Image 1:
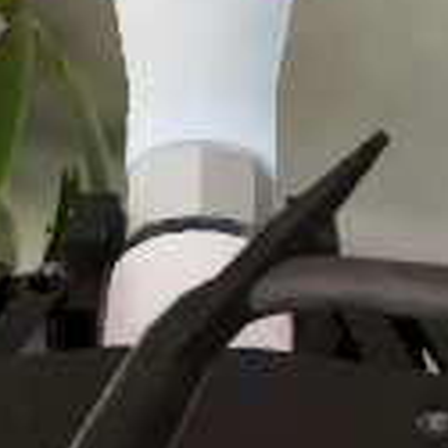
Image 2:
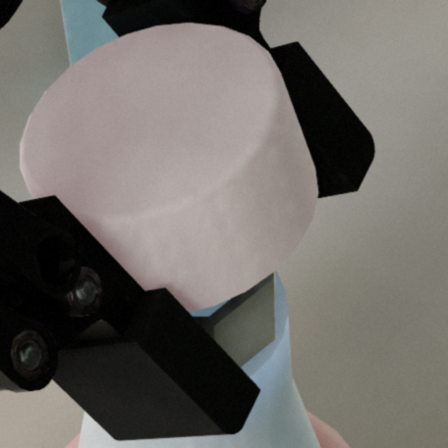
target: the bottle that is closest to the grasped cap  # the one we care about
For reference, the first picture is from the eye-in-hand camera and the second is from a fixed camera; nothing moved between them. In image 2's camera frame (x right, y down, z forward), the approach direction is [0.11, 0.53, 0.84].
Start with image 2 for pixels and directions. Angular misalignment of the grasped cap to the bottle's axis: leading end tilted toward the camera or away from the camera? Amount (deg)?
Toward, 7 degrees
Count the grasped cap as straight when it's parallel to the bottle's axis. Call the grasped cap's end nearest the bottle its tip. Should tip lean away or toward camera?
away
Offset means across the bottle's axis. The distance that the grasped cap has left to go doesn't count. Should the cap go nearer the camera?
No
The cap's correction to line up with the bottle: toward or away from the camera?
Away
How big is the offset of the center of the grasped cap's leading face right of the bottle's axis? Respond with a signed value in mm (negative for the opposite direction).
+1.9
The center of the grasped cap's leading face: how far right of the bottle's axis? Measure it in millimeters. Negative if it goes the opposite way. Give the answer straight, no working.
+1.9
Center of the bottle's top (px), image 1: (199, 245)
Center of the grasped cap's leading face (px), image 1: (200, 288)
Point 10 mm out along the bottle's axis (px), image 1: (198, 300)
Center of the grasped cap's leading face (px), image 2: (189, 212)
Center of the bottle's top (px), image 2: (175, 245)
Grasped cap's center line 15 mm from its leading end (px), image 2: (149, 121)
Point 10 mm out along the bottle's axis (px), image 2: (171, 192)
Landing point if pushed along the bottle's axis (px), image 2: (192, 249)
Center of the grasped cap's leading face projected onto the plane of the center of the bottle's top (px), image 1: (201, 250)
